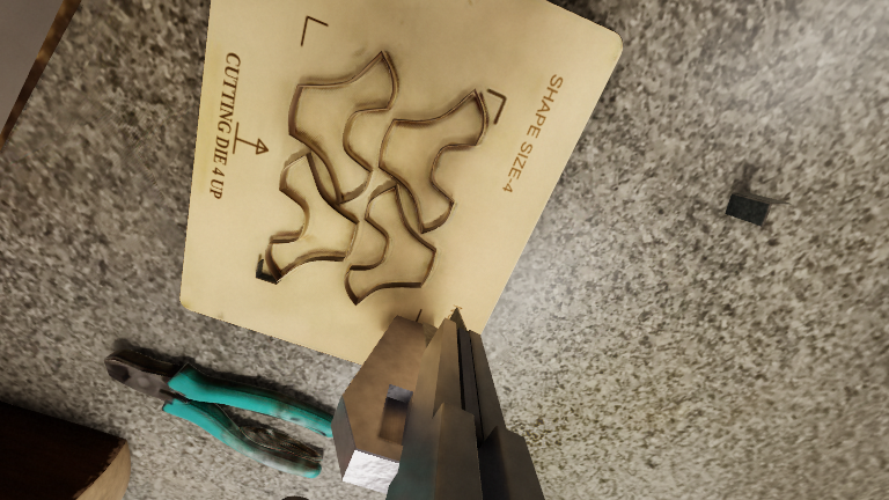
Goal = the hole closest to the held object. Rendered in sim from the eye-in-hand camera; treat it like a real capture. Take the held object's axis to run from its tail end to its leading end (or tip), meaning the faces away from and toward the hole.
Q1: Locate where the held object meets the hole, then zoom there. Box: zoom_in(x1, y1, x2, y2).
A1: zoom_in(300, 280, 520, 500)
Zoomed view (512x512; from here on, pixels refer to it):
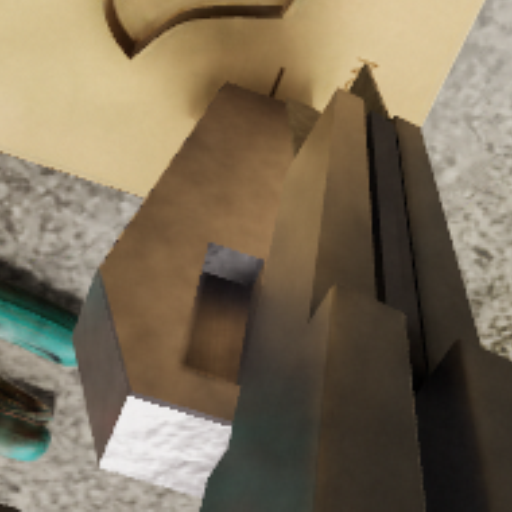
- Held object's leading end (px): (317, 148)
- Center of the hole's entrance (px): (225, 308)
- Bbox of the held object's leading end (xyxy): [285, 100, 355, 205]
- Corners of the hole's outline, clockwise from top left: (209, 241), (265, 260), (245, 387), (177, 366)
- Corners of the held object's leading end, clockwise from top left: (285, 100), (334, 122), (355, 205), (296, 179)
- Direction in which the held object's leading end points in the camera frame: [-0.49, 0.86, 0.15]
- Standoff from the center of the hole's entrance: 37.1 mm
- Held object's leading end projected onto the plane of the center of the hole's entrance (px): (238, 316)
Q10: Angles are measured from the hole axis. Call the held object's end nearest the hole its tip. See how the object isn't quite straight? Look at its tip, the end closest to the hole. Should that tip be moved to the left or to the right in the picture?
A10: Right
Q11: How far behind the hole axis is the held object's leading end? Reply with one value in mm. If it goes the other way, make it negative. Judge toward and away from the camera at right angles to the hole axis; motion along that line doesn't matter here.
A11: -0.4
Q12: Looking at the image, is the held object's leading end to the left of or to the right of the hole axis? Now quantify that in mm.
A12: Right, 2.6 mm
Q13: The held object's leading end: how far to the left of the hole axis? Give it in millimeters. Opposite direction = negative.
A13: -2.6
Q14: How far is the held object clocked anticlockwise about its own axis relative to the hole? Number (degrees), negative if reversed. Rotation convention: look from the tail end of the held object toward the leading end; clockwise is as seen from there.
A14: 4.7
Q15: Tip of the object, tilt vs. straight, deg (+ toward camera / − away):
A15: 12.1°
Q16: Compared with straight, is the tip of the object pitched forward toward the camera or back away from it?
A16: The tip is pitched forward toward the camera.
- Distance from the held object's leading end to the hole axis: 2.6 mm
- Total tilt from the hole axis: 13.1 deg
